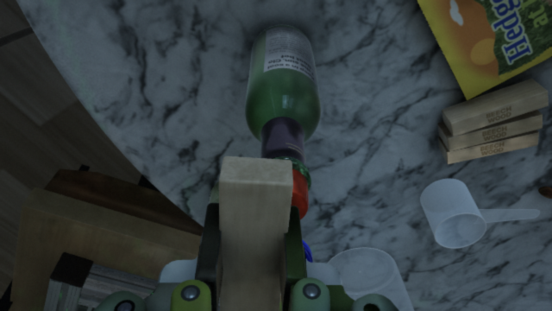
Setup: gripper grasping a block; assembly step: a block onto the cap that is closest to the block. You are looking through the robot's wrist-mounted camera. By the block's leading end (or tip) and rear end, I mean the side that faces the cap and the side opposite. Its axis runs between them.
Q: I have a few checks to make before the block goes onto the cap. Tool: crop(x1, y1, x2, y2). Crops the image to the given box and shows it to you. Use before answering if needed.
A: crop(180, 100, 370, 290)
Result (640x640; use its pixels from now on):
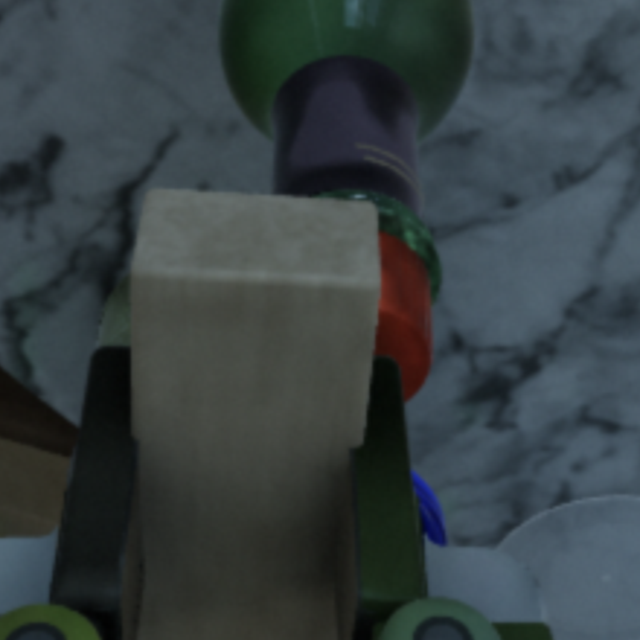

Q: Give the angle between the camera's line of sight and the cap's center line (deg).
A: 44°

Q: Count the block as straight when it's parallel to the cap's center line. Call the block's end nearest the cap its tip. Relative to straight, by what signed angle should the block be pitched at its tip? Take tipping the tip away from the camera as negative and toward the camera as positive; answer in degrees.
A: +3°

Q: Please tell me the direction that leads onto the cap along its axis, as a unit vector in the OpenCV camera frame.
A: [0.00, -0.60, 0.80]

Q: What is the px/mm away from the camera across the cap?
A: 5.3

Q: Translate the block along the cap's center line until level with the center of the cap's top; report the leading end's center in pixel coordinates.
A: [255, 320]

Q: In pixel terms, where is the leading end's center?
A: [248, 442]

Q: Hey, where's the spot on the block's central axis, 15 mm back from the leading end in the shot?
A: [245, 535]

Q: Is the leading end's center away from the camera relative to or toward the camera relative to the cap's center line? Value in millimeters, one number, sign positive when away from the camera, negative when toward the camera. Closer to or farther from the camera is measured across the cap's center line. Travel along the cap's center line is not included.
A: -8

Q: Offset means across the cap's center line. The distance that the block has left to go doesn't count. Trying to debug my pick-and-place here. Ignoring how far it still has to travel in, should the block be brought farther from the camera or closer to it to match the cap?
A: Farther

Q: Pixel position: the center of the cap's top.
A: [350, 364]

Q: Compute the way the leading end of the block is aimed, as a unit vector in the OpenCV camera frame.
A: [-0.02, -0.56, 0.83]

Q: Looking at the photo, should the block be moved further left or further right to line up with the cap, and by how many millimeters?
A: Further right, 13 mm

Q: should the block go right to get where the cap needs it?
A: yes
